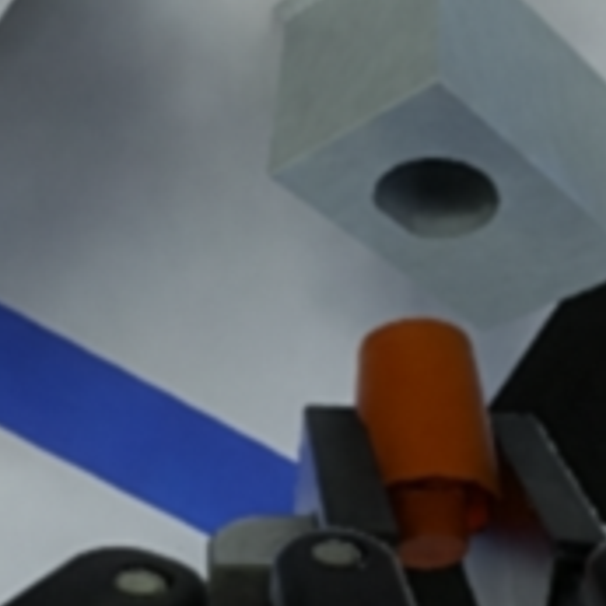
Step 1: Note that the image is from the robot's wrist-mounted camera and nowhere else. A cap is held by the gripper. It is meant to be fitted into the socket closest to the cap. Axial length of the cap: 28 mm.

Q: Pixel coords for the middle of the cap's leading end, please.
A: (414, 350)
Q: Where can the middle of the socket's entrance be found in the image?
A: (436, 199)
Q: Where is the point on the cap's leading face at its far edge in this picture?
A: (413, 381)
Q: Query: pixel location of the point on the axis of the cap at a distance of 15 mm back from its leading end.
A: (423, 453)
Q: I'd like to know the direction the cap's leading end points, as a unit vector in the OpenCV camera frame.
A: [0.00, -0.89, 0.45]
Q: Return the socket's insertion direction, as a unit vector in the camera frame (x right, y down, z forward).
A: [0.11, -0.89, 0.44]
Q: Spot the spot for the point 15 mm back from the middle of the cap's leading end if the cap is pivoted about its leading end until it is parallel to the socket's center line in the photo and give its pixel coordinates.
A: (409, 453)
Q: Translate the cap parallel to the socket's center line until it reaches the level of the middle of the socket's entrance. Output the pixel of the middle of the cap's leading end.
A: (422, 155)
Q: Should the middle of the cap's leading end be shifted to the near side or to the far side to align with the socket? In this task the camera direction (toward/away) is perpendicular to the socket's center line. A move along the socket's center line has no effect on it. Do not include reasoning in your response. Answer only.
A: far side
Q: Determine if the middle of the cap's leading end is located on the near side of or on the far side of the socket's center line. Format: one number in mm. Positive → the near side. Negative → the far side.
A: 9.6
